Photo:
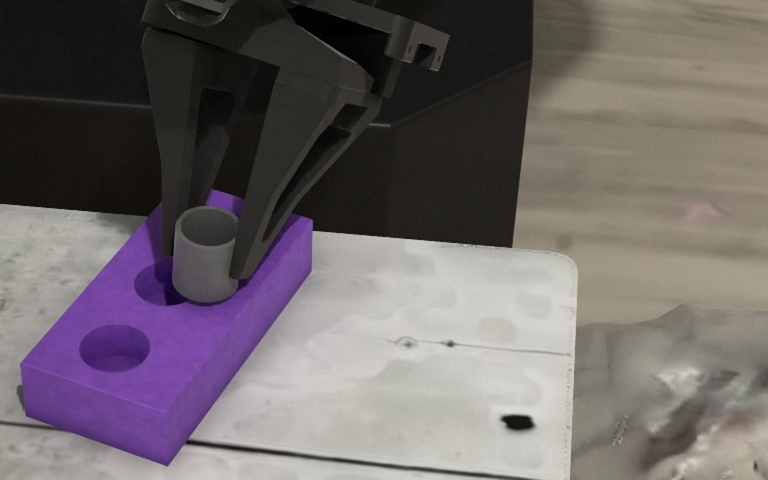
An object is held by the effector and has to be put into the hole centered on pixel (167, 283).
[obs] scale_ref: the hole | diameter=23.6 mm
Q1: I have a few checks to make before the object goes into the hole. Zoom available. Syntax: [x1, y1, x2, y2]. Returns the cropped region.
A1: [110, 120, 330, 340]
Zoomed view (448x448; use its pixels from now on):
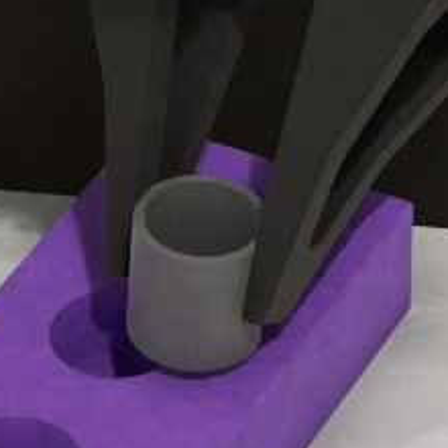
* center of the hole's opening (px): (117, 332)
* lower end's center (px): (194, 326)
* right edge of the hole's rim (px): (187, 330)
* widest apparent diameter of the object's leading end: 135 px
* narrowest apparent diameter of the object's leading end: 89 px
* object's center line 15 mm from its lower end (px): (199, 259)
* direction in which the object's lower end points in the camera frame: [-0.12, 0.76, 0.64]
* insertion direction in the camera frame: [-0.04, 0.78, 0.63]
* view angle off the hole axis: 49.7 degrees
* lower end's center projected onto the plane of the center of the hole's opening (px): (194, 340)
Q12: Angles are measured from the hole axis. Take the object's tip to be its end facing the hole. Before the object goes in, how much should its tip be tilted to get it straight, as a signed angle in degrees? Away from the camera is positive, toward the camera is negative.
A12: -1.7°
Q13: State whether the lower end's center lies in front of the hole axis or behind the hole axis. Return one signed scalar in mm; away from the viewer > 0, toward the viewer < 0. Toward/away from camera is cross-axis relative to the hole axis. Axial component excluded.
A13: -3
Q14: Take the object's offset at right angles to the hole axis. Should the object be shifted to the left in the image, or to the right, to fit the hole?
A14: It should be shifted to the left.
